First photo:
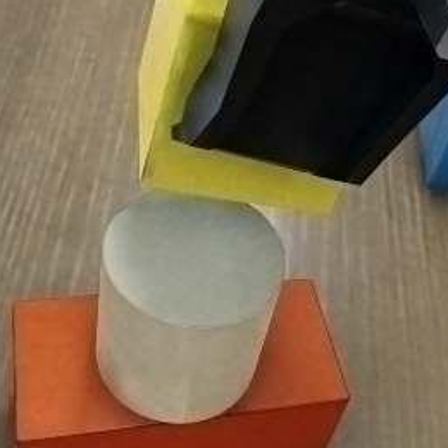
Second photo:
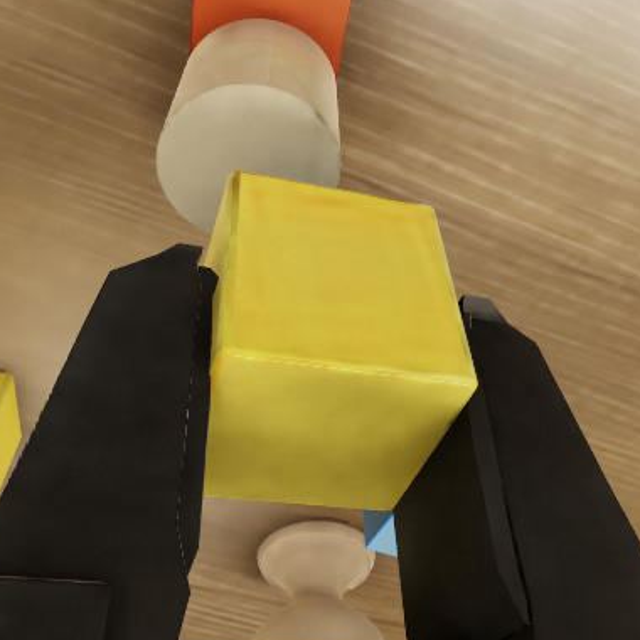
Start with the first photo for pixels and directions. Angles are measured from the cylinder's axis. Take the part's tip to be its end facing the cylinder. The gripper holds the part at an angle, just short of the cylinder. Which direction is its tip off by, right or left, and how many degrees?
Left, 6.2 degrees

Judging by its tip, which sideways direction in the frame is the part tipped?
Left

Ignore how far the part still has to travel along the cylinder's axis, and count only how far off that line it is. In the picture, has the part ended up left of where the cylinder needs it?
No

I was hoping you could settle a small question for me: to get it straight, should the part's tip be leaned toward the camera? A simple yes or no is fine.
No

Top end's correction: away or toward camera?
toward

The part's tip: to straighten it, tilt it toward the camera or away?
Away, by 5.8°.

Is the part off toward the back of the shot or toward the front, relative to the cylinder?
Toward the back

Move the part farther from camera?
No
